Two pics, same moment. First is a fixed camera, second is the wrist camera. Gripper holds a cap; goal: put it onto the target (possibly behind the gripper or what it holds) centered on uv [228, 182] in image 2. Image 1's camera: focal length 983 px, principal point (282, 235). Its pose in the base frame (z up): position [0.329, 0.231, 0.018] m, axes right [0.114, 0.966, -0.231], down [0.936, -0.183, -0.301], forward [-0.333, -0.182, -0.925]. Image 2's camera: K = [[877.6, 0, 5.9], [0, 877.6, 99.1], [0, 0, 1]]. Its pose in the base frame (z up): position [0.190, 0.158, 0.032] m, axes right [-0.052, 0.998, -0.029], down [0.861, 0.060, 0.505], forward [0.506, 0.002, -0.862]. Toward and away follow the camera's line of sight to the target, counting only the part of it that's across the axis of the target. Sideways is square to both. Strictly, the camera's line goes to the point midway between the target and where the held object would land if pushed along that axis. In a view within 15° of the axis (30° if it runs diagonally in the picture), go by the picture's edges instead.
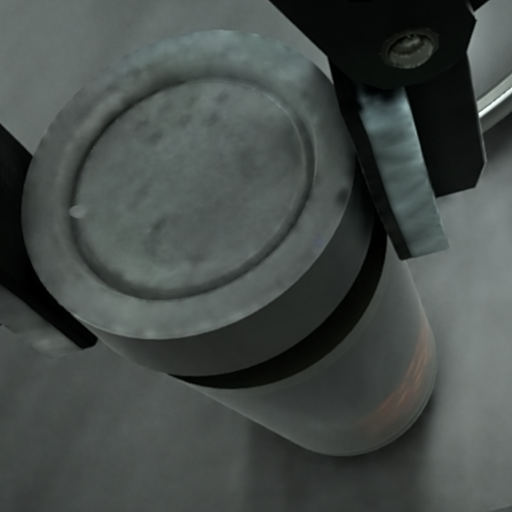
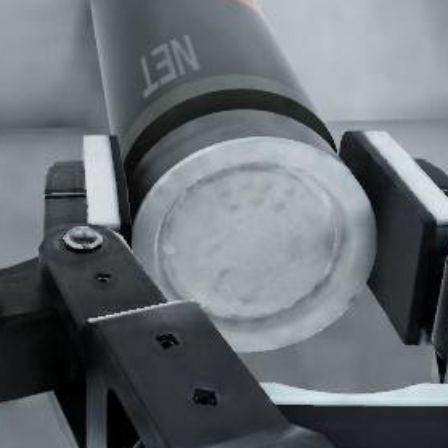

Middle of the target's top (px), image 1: (237, 239)
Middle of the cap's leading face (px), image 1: (215, 222)
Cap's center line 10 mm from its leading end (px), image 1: (188, 183)
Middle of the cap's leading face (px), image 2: (235, 214)
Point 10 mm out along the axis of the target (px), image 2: (239, 215)
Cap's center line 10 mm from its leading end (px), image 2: (248, 243)
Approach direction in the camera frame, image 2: [0.03, -0.51, 0.86]
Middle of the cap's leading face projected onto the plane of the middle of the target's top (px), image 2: (226, 184)
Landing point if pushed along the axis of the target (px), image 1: (235, 243)
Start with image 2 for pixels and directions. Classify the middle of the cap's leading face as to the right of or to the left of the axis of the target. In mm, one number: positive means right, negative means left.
-0.6
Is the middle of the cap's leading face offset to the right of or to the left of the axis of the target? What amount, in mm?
0.6 mm left
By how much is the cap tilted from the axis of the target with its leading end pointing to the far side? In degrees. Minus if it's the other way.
9
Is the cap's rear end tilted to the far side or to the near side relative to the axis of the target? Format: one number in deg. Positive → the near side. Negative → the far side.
9
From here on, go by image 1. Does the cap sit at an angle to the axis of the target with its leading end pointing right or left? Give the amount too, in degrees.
2 degrees right
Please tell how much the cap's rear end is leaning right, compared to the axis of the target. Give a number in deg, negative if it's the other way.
-2
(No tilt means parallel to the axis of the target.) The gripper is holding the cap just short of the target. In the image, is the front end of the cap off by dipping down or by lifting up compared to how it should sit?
down
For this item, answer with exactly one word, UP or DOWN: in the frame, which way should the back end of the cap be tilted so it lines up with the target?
DOWN
